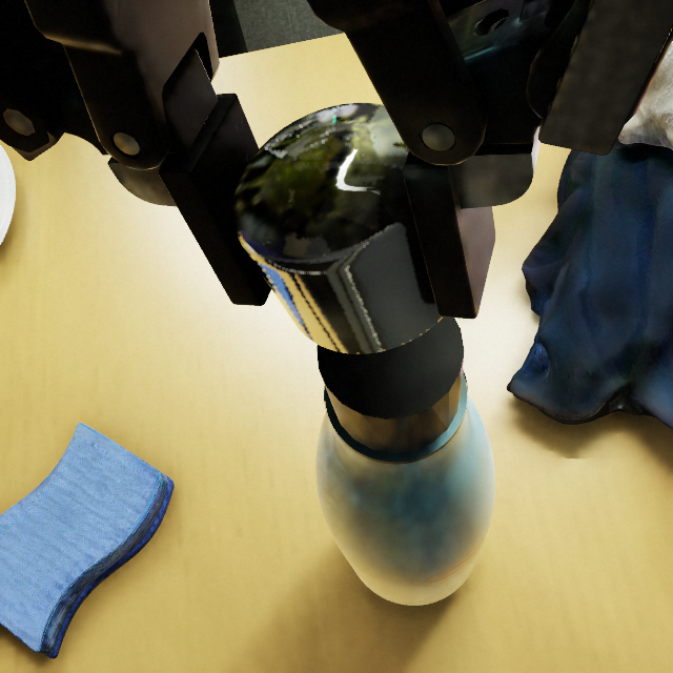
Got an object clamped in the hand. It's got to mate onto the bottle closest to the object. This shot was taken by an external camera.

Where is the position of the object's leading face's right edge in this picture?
(467, 249)
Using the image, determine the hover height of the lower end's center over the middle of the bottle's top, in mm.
21.3
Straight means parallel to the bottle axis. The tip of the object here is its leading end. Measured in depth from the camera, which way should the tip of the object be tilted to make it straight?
Away from the camera
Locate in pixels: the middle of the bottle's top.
(389, 348)
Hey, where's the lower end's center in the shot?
(374, 274)
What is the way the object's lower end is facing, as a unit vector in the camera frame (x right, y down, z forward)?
[0.32, 0.51, 0.80]
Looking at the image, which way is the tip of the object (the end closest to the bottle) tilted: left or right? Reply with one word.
right
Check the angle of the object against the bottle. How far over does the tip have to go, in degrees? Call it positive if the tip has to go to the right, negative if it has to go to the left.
-12°
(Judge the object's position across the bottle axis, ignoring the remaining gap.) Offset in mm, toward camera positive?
-7.9 mm
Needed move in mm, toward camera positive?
7.9 mm
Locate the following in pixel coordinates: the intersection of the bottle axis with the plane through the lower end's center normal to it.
(384, 307)
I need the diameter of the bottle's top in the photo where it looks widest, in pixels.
147
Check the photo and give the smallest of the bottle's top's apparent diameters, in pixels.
134
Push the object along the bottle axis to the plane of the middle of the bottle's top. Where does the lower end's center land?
(380, 318)
